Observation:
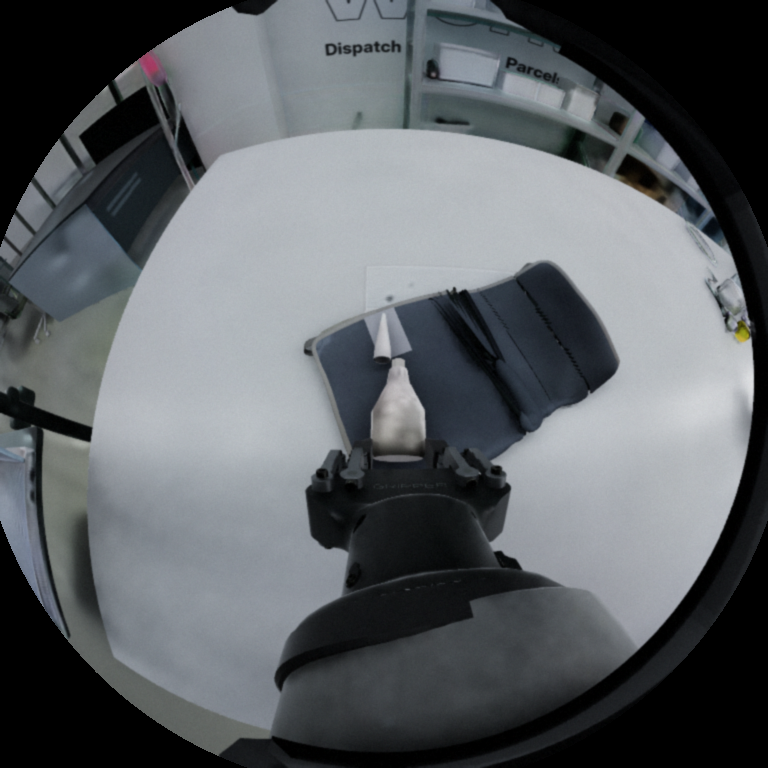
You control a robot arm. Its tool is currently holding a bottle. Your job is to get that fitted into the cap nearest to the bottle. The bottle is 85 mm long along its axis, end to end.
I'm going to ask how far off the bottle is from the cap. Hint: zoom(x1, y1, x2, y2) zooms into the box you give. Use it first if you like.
zoom(350, 320, 450, 420)
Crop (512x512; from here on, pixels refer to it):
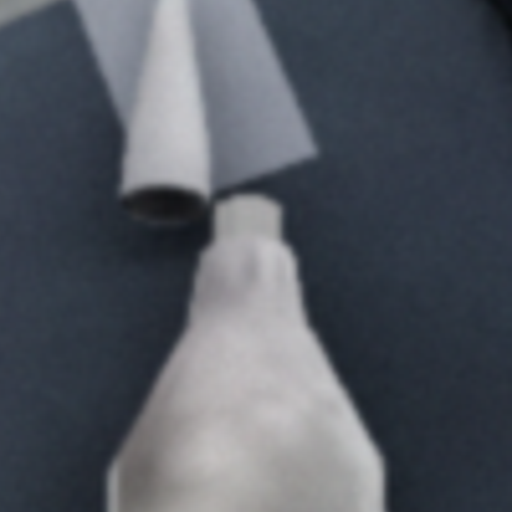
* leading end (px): [247, 211]
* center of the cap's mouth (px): [165, 204]
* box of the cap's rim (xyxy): [127, 186, 202, 221]
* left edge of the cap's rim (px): [126, 203]
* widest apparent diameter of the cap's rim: 76 px
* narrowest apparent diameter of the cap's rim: 35 px
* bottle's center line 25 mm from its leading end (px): [247, 345]
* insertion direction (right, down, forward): [0.03, -0.92, 0.38]
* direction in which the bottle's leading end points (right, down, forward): [0.02, -0.92, 0.39]
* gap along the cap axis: 3.2 mm
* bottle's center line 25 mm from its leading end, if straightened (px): [246, 346]
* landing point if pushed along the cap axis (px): [247, 194]
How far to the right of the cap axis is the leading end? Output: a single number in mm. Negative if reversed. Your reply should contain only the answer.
+14.3
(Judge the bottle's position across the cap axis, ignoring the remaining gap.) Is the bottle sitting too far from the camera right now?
No
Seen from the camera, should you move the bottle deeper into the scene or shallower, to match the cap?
Deeper
